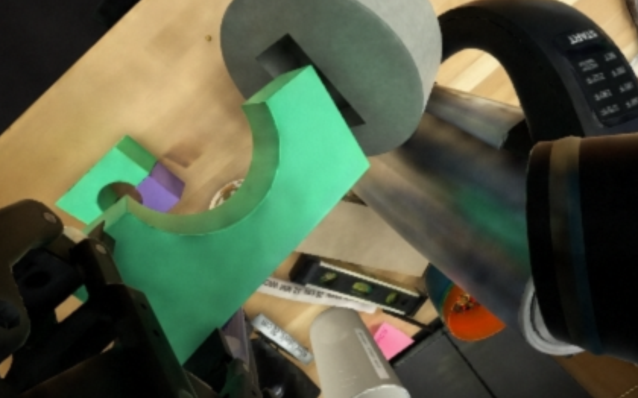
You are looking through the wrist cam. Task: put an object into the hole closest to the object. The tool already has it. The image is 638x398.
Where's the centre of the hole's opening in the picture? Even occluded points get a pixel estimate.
[310, 90]
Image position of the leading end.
[325, 119]
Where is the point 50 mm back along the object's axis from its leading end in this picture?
[270, 169]
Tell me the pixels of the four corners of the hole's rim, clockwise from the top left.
[254, 58], [287, 31], [366, 123], [327, 133]
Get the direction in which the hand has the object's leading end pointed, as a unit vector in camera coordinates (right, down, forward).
[0.69, -0.64, 0.34]
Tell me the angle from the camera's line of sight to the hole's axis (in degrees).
51°
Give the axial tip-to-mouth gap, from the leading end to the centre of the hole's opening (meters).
0.0114 m
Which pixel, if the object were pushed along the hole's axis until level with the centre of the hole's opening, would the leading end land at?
[332, 107]
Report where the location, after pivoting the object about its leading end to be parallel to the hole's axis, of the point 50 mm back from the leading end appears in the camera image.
[290, 181]
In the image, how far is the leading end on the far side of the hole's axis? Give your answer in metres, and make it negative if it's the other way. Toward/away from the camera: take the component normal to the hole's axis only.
0.0027
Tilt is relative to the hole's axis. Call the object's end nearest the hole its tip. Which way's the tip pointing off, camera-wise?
Toward the camera.
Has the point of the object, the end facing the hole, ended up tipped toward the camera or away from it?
Toward the camera
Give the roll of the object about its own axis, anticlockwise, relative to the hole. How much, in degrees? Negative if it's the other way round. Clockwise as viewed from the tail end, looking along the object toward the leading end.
-3
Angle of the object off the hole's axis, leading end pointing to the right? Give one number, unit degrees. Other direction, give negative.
15
